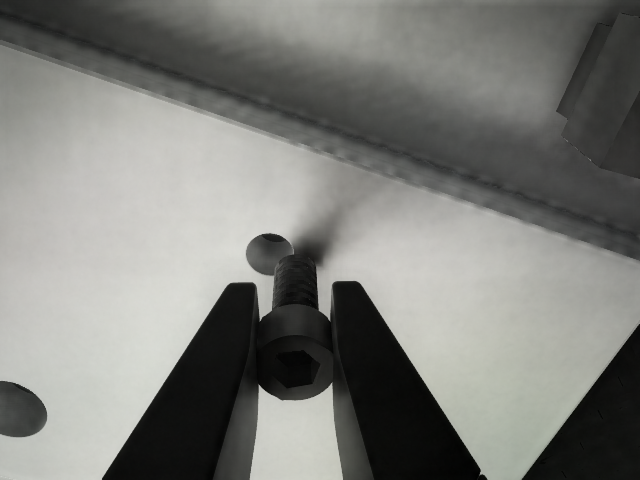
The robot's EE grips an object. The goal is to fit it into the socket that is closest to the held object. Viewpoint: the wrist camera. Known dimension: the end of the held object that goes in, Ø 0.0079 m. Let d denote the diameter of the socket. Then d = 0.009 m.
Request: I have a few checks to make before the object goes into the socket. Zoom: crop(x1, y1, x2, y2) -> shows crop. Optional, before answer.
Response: crop(200, 200, 400, 400)
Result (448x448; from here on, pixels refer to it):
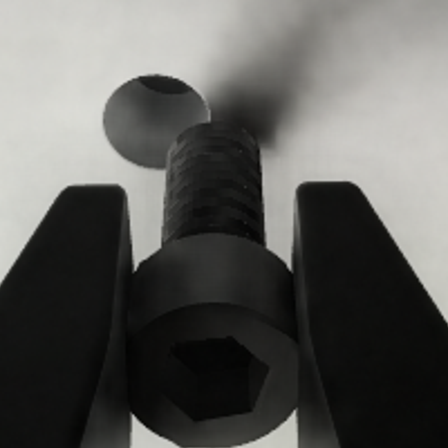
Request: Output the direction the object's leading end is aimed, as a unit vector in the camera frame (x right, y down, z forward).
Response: [-0.04, -0.46, 0.89]
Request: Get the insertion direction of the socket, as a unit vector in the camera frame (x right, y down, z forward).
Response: [0.02, -0.46, 0.89]
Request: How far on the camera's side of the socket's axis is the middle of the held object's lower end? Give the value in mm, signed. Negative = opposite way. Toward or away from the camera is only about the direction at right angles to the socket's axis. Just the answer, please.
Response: -1
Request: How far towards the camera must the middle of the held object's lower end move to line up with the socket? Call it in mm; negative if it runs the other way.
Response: 1
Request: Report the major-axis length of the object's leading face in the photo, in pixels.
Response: 94
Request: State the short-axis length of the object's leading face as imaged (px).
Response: 81
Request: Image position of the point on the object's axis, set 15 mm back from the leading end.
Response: (213, 261)
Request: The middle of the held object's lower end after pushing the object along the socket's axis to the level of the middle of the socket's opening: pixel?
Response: (215, 144)
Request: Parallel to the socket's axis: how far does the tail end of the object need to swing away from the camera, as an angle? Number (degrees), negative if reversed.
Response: 1
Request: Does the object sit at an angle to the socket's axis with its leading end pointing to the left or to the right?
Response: Left
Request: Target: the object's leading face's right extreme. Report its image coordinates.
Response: (261, 164)
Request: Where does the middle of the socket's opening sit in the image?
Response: (157, 123)
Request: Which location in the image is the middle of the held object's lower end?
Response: (214, 158)
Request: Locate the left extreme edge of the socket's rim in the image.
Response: (104, 115)
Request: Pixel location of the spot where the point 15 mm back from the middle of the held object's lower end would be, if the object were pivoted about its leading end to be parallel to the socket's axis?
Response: (202, 262)
